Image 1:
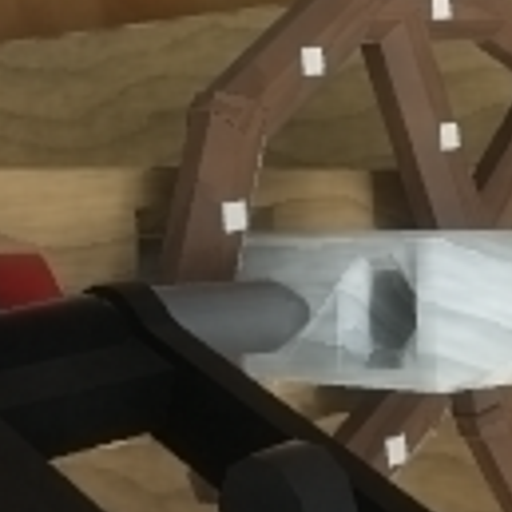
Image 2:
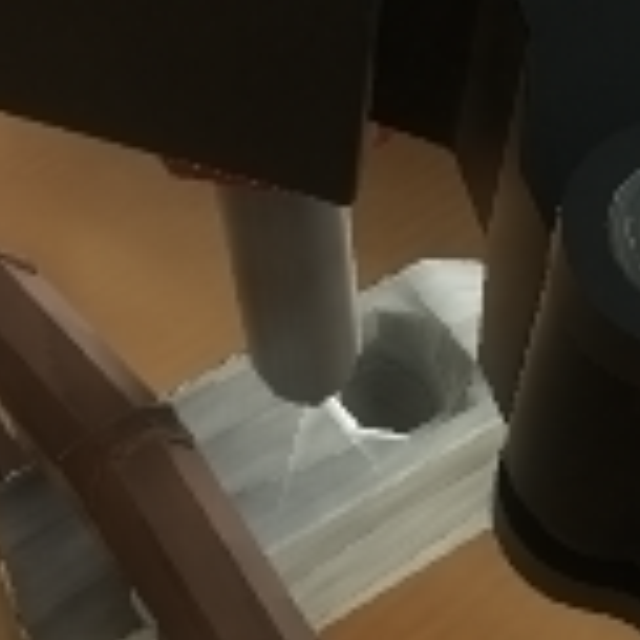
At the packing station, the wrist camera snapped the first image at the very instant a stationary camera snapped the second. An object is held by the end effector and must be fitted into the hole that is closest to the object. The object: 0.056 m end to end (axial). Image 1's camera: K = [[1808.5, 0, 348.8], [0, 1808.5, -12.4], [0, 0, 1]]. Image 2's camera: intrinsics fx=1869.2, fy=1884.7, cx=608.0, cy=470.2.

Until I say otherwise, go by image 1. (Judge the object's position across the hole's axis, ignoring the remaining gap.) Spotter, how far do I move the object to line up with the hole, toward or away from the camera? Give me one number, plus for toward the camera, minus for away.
+5.9 mm
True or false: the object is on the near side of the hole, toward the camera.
False
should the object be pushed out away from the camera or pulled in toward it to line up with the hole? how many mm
pulled in toward the camera, 5.9 mm
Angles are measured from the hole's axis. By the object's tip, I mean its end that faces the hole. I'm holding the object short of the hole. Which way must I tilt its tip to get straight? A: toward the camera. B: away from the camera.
B
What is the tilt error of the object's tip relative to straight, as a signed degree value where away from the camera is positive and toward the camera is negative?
-4°
